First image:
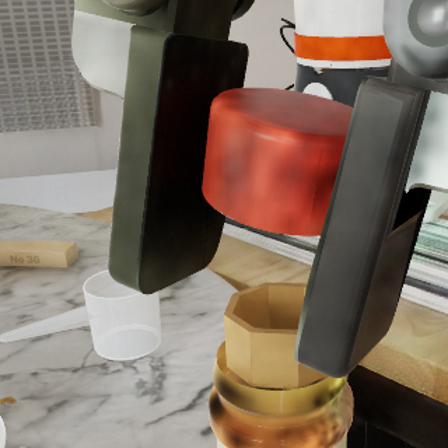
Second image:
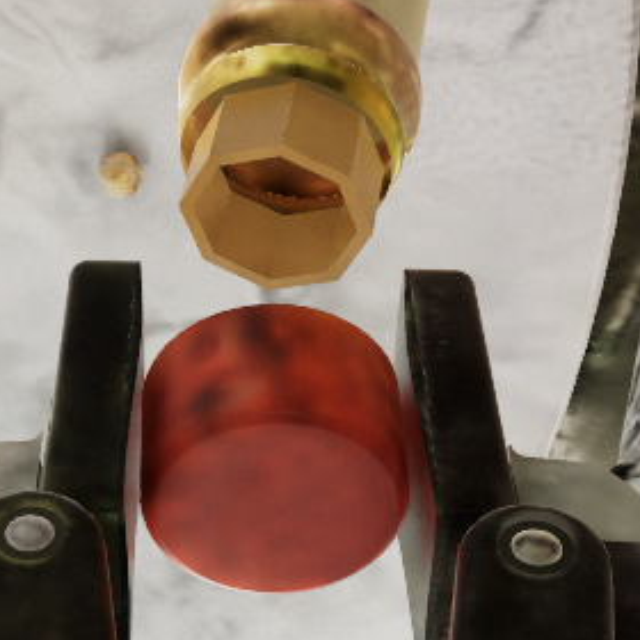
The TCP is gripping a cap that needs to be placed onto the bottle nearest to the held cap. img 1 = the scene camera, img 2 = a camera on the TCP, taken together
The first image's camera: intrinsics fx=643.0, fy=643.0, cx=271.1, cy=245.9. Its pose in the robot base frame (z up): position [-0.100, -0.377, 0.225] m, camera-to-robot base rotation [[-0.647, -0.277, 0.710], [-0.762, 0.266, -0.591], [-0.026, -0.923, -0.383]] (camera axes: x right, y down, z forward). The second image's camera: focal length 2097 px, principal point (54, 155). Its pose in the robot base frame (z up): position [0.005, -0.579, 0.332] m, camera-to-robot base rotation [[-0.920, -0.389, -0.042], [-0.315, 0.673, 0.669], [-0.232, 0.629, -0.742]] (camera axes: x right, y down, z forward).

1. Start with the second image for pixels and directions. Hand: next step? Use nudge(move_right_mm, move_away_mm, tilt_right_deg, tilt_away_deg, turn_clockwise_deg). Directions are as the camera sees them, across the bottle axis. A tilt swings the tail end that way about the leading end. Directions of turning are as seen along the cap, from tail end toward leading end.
nudge(-3.4, -3.7, -11, 3, 0)
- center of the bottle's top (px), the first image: (280, 306)
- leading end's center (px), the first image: (282, 199)
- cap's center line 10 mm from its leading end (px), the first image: (294, 135)
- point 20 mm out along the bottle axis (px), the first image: (278, 193)
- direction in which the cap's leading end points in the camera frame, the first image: [-0.17, 0.88, 0.44]
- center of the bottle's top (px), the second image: (274, 219)
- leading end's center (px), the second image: (269, 399)
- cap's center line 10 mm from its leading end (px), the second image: (275, 477)
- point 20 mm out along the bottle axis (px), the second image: (241, 358)
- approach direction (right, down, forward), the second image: [0.23, -0.63, 0.74]
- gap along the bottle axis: 0.021 m
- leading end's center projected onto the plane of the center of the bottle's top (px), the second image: (301, 253)
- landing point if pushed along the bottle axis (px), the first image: (284, 320)
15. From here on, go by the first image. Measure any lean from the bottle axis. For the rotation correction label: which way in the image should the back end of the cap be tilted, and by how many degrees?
Left, 11°
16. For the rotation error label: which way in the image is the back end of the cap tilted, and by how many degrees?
Right, 11°
